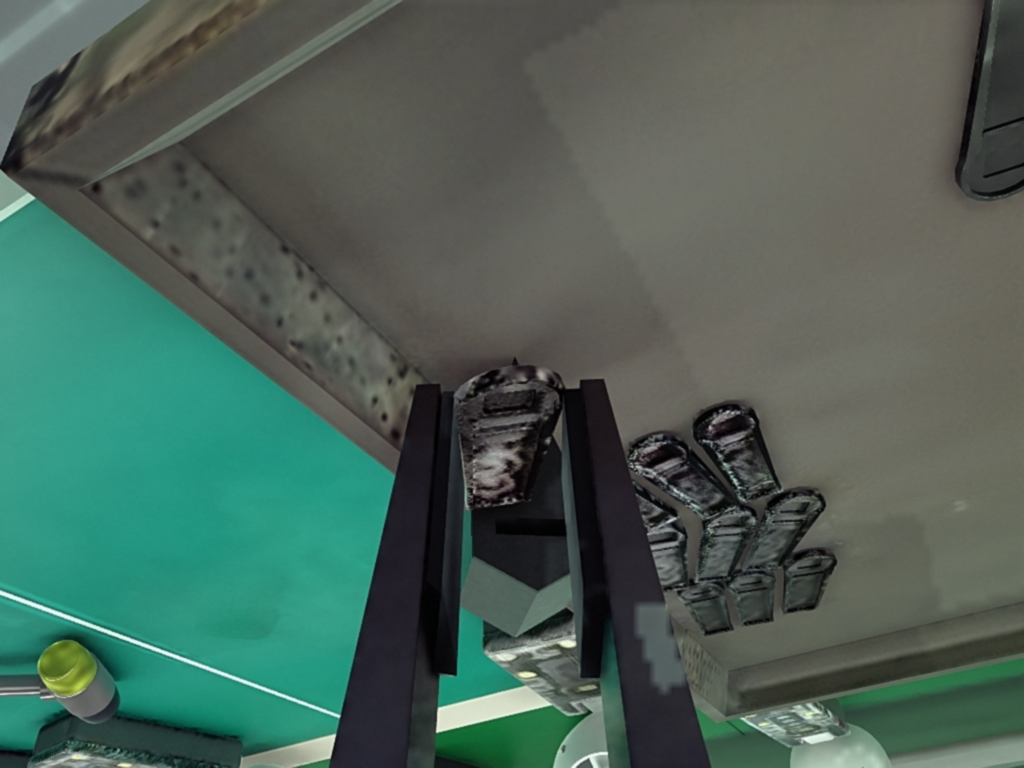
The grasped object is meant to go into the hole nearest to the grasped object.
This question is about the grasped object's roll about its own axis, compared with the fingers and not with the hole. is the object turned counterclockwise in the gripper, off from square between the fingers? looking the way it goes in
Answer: yes
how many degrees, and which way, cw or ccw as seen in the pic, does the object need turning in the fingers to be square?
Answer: 9° cw
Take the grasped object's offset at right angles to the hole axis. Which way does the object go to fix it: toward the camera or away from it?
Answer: Toward the camera, 1.9 mm.
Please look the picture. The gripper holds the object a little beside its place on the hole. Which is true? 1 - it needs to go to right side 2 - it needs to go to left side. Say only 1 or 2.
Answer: 1
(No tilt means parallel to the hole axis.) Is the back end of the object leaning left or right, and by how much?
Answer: Left, 4°
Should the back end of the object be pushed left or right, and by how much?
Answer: Right, 4°
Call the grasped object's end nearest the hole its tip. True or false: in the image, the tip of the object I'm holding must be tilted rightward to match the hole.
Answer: False
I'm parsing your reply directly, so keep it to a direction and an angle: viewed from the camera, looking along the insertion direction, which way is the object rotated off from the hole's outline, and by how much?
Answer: counterclockwise 8°
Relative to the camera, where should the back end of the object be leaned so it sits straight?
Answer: Away from the camera
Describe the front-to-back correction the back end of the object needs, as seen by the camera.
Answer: Leaning away from the camera
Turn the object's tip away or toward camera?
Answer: toward
